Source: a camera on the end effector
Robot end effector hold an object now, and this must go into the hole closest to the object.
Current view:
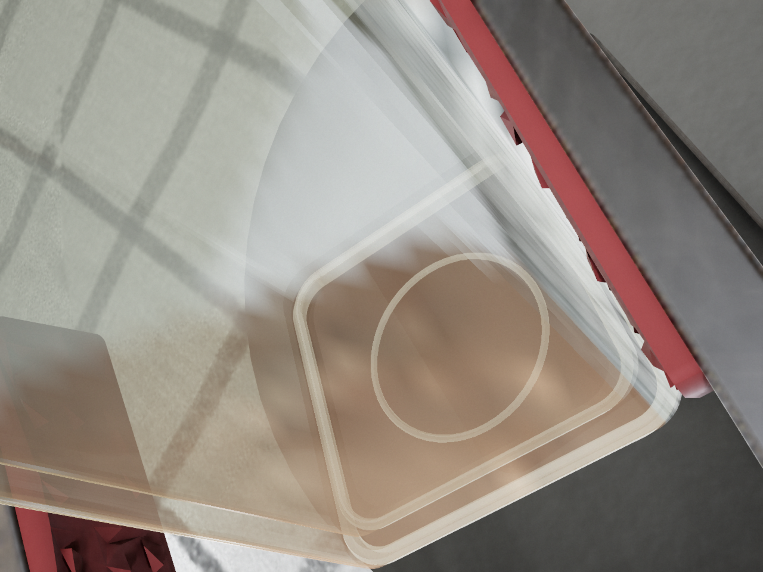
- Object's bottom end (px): [456, 344]
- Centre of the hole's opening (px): [539, 248]
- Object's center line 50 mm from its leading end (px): [234, 184]
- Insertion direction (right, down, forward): [0.51, 0.12, 0.85]
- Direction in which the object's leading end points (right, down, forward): [0.55, 0.40, 0.73]
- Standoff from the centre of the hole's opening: 10.7 mm
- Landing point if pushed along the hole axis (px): [483, 348]
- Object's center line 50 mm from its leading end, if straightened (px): [242, 315]
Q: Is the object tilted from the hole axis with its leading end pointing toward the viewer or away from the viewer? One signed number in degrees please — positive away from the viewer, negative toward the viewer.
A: -10
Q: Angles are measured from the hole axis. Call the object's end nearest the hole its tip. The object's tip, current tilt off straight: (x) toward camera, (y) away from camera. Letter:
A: x
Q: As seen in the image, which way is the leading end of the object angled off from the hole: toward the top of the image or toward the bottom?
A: bottom
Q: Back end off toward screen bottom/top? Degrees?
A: Toward screen top, 15°
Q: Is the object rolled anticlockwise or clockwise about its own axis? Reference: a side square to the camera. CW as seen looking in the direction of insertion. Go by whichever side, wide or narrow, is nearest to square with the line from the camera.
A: Clockwise
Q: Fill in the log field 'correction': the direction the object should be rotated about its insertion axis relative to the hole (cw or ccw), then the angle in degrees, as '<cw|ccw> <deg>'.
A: ccw 6
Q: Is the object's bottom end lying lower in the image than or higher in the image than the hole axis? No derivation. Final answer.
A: Lower
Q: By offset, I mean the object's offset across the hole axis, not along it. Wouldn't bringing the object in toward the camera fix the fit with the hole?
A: Yes
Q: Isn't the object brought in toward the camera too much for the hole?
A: No
